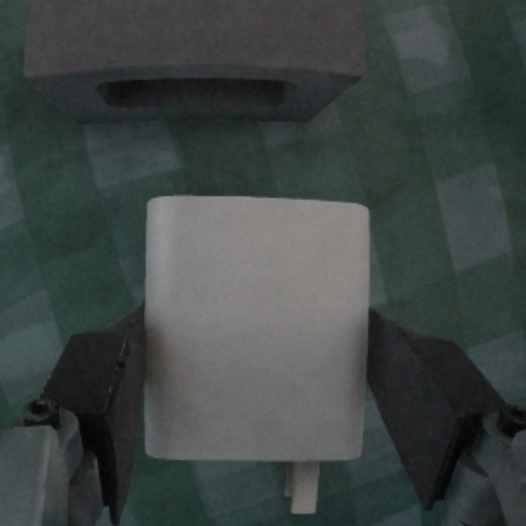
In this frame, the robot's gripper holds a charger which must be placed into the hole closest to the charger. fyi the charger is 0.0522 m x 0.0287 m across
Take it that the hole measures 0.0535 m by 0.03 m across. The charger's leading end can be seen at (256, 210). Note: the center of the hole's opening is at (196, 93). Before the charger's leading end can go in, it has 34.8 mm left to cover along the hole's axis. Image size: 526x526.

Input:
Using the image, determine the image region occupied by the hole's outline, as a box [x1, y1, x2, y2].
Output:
[91, 81, 302, 108]
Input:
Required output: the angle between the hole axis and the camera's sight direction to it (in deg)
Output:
74.5
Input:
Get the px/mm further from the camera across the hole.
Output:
0.9
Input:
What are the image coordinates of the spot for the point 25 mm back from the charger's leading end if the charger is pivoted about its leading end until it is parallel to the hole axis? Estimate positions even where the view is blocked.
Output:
(256, 308)
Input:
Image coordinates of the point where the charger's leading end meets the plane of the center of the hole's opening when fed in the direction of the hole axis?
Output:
(255, 76)
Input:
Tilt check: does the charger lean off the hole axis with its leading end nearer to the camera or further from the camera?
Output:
further
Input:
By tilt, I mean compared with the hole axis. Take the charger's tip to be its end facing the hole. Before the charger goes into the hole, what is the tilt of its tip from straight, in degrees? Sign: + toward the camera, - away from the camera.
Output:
-10.5°
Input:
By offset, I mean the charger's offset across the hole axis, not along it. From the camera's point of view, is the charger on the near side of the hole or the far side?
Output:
The near side.
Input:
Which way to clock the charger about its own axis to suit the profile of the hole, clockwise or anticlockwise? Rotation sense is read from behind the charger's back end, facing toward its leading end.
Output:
clockwise
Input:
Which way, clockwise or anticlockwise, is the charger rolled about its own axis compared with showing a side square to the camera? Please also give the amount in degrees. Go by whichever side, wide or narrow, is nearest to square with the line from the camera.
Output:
5.1 degrees clockwise
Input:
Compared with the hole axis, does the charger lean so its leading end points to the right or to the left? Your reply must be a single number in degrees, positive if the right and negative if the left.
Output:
+0.9
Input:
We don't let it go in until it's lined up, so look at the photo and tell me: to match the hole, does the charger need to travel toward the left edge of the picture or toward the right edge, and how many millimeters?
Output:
Toward the left edge, 16 mm
